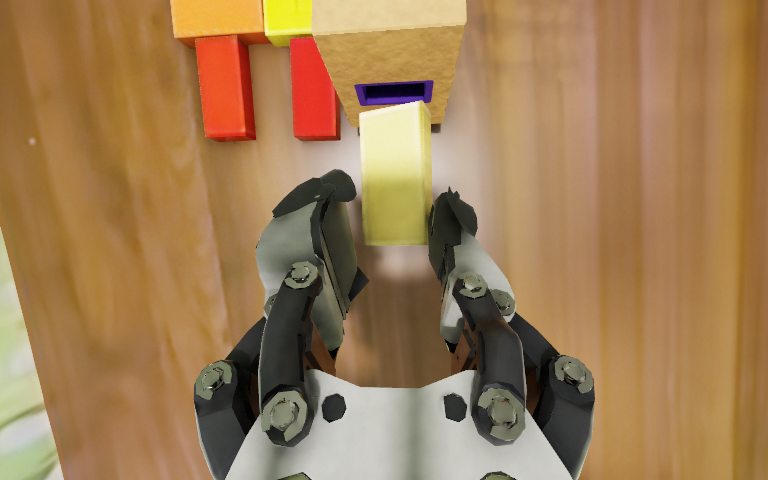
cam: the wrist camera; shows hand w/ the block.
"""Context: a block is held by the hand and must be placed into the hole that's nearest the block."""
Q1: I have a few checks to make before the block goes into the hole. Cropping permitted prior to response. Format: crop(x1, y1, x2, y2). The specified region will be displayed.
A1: crop(160, 30, 470, 340)
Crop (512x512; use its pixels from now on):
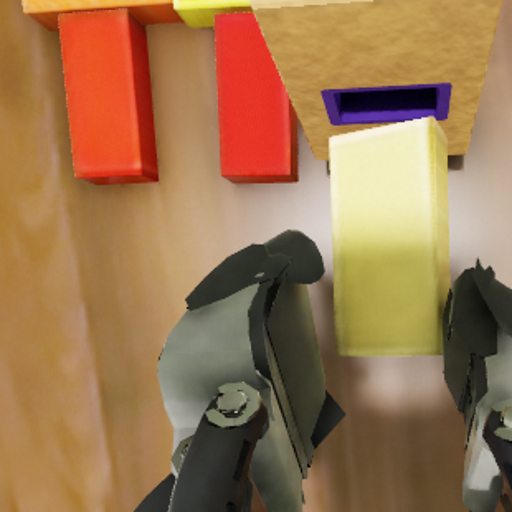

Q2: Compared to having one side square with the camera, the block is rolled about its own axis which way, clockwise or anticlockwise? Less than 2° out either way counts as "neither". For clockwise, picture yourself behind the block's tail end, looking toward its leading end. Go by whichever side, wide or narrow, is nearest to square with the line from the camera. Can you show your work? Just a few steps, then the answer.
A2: Across its leading end, its midline runs from (339, 145) to (441, 125)
Square to the camera, that would run from (334, 138) to (442, 133)
So it's rolled about 19° anticlockwise
So: Anticlockwise

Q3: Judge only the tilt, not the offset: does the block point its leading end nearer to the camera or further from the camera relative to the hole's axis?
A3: Nearer

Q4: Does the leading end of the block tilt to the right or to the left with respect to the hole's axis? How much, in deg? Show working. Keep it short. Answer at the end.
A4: Leading end at (388, 135)
50 mm back along its center line: (392, 319)
If it were straight, that would be at (388, 317)
The difference has a component of 4.1 px to the right
At about 3.71 px/mm, that's 4.1 / 3.71 = 1.1 mm
Its tail end leans asin(1.1 / 50) = 1° that way, so its leading end points to the left
So: Left, 1°

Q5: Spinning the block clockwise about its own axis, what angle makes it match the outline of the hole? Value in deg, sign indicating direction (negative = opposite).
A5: 17

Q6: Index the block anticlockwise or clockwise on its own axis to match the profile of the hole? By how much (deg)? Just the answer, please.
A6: Clockwise, 17°

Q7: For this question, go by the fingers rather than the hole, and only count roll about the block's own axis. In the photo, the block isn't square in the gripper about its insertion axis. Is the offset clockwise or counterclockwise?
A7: Counterclockwise

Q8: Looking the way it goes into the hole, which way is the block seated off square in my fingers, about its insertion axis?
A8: Counterclockwise

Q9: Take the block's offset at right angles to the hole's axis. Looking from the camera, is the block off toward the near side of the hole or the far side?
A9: Near side

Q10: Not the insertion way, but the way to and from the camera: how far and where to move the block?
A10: 12.4 mm farther from the camera
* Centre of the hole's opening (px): (387, 105)
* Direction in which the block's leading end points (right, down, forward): [-0.03, -1.00, -0.03]
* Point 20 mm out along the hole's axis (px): (387, 169)
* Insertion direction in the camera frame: [0.00, -1.00, 0.08]
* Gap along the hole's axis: 16.2 mm
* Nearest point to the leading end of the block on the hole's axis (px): (387, 157)
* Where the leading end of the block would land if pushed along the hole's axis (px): (388, 79)
